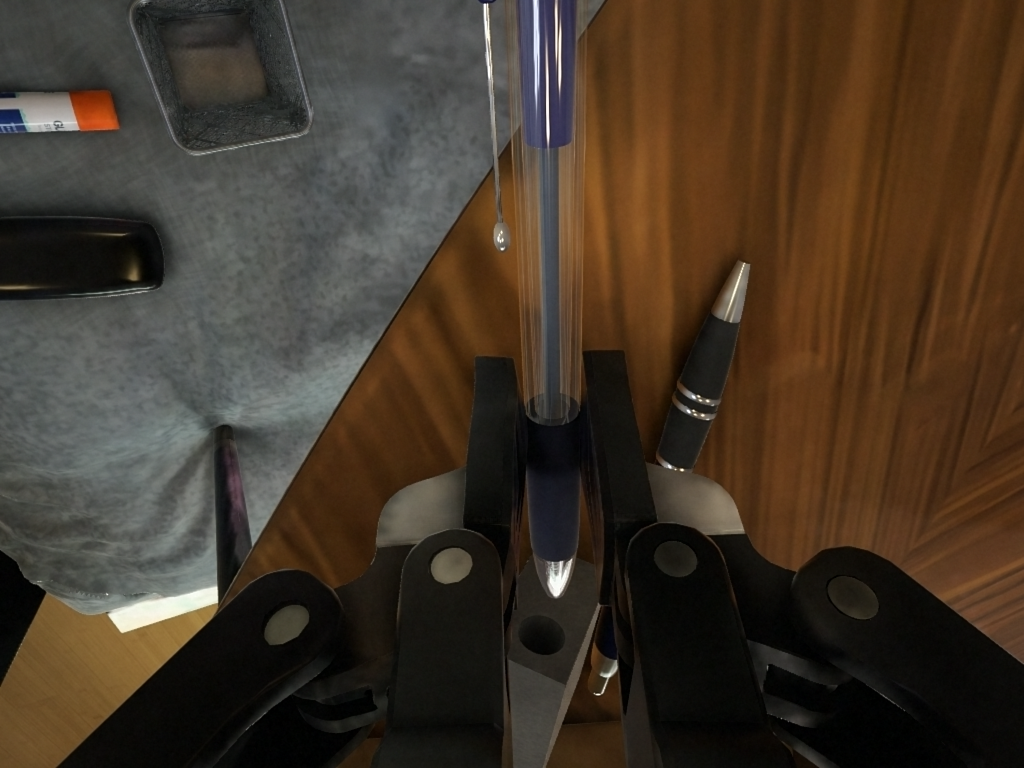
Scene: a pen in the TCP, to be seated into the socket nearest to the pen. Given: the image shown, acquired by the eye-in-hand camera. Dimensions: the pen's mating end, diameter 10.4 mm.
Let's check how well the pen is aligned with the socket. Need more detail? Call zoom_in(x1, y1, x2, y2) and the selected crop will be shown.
zoom_in(410, 450, 700, 740)
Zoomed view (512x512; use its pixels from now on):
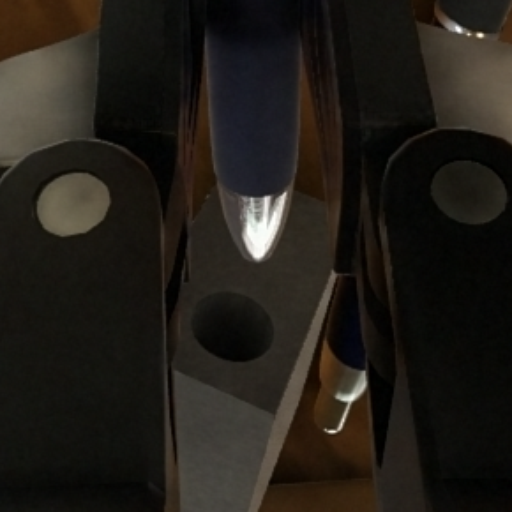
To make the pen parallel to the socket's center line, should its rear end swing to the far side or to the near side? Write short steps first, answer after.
If it were straight, the pen would be seen about 44° from end-on
It's seen about 33° from end-on
Its rear end leans 44 - 33 = 11° to the near side, so its leading end points to the far side
Answer: far side
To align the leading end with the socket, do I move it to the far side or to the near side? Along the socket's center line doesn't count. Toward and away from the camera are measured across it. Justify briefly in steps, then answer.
Leading end at (256, 249), socket at (232, 325)
Gap along the axis ≈ 11.3 mm
Pushed straight in, it lands at (241, 309)
Its miss has a component of 18.8 px to the far side
Scale that way ≈ 6.03 px/mm
Offset = 18.8 / 6.03 = 3.1 mm
Answer: near side
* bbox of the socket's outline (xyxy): [190, 291, 274, 361]
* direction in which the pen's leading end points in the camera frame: [0.05, 0.77, 0.63]
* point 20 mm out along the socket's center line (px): (258, 216)
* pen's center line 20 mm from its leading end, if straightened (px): (284, 132)
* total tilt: 14°
